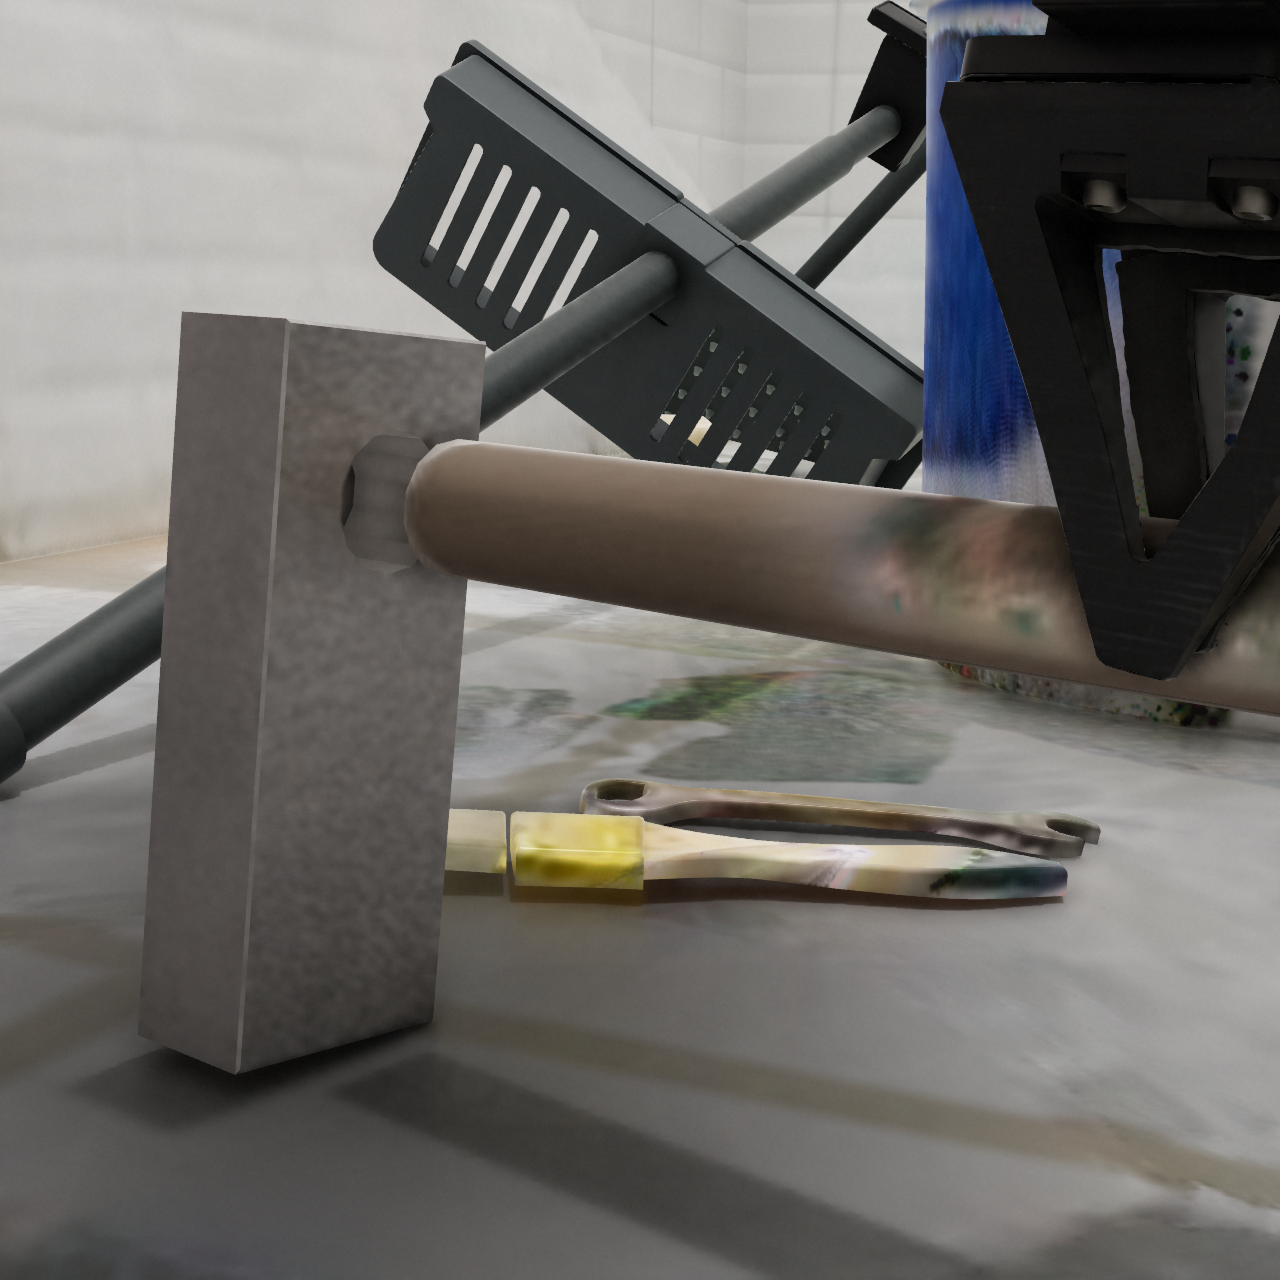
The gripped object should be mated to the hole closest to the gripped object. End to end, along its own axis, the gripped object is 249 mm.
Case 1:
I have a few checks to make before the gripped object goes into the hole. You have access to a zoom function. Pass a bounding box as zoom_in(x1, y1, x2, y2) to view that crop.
zoom_in(250, 30, 920, 700)
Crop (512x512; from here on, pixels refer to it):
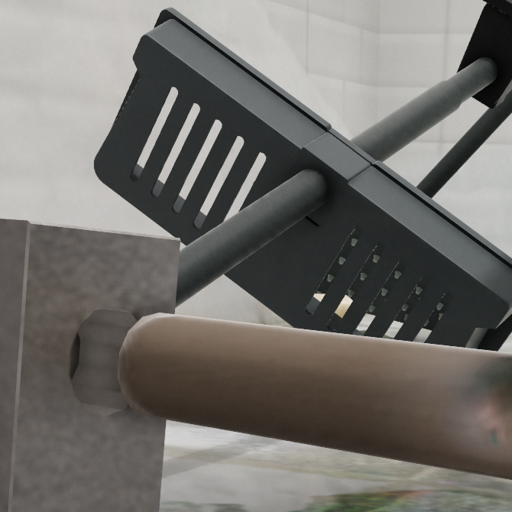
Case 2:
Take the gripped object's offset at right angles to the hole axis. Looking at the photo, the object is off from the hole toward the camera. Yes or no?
No
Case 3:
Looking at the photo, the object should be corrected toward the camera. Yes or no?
Yes
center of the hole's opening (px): (109, 361)
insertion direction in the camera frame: [-0.79, -0.14, 0.60]
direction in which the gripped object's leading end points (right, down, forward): [-0.79, -0.14, 0.59]
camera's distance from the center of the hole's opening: 37.9 cm
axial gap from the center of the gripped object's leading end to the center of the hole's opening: 0.7 cm
